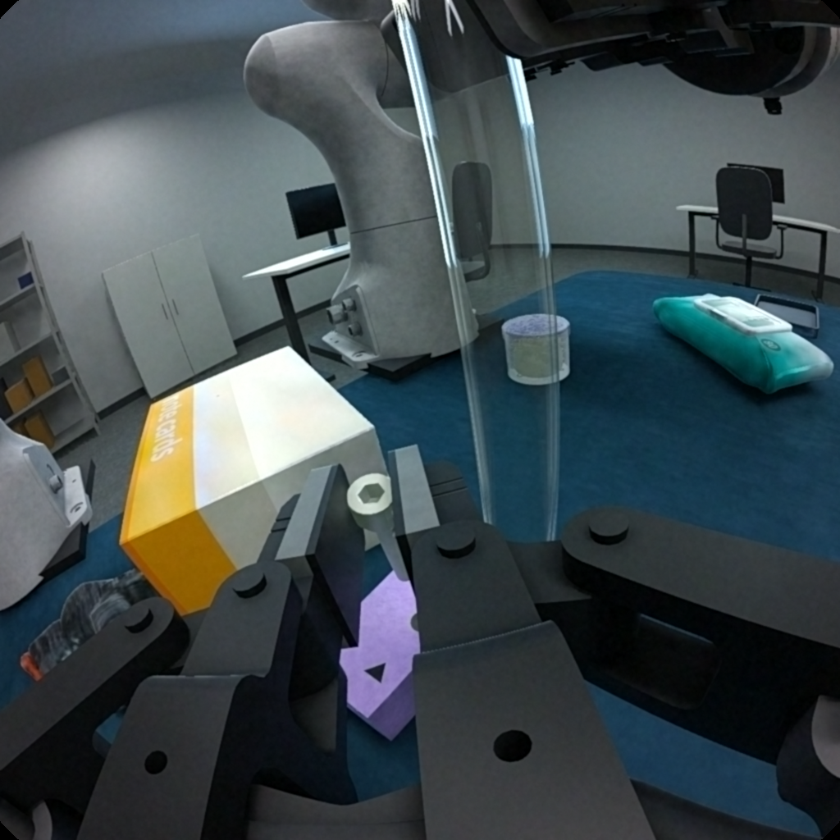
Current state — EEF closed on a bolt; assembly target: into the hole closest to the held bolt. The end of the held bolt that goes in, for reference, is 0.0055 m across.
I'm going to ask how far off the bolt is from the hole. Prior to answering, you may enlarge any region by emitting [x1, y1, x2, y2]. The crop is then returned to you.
[320, 510, 540, 730]
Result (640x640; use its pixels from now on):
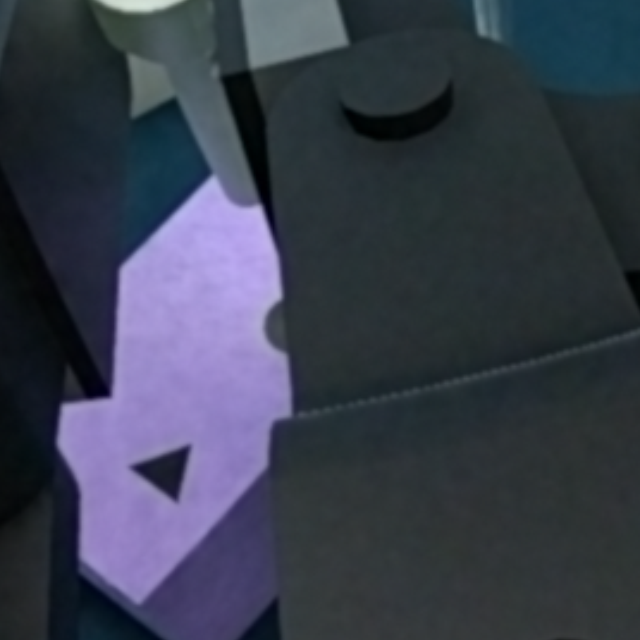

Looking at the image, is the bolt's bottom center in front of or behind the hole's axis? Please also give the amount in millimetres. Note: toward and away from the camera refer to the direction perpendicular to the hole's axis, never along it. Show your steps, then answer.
Bottom at [249, 185], hole at [301, 323]
Gap along the axis ≈ 32.3 mm
Pushed straight in, it lands at [304, 336]
Its miss has a component of 13.4 px toward the viewer
Scale that way ≈ 6.55 px/mm
Offset = 13.4 / 6.55 = 2.0 mm
=> In front, 2.0 mm

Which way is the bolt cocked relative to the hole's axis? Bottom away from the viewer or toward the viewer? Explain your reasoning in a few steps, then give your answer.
If it were straight, the bolt would be seen about 40° from end-on
It's seen about 28° from end-on
Its top leans 40 - 28 = 12° toward the viewer, so its bottom points away from the viewer
=> Away
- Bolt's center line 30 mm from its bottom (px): [183, 33]
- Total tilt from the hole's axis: 12°
